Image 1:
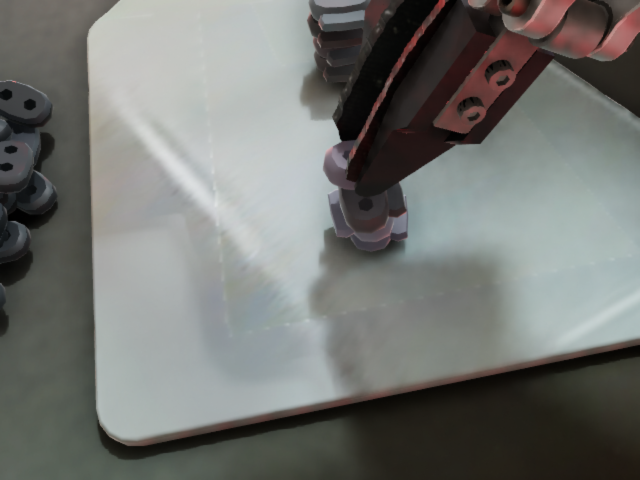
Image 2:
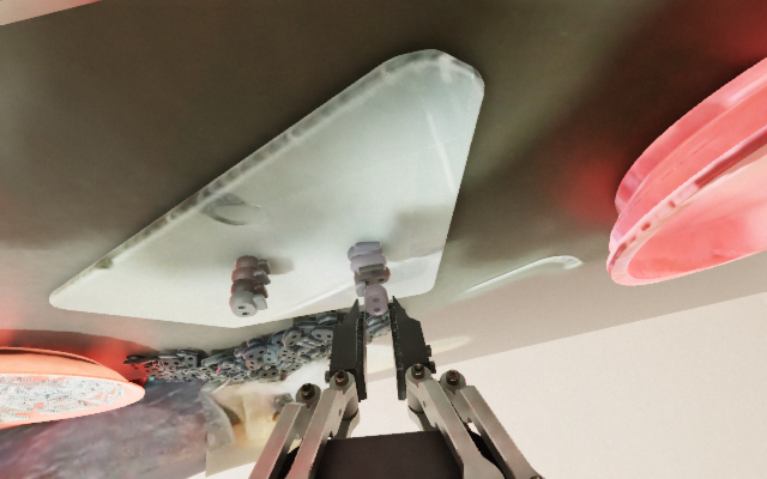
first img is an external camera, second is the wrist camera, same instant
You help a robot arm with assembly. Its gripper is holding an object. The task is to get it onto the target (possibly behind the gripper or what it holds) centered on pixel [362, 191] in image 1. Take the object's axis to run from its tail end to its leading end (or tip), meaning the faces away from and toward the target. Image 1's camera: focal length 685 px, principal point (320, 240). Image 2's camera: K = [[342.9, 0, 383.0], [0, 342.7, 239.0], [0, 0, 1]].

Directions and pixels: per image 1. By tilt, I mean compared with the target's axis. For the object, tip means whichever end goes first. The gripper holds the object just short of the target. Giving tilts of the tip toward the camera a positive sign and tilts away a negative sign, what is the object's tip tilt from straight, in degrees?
+8.1°
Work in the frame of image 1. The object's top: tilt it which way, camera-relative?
Toward the camera.
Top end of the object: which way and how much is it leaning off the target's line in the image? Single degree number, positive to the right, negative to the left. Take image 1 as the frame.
15.1°
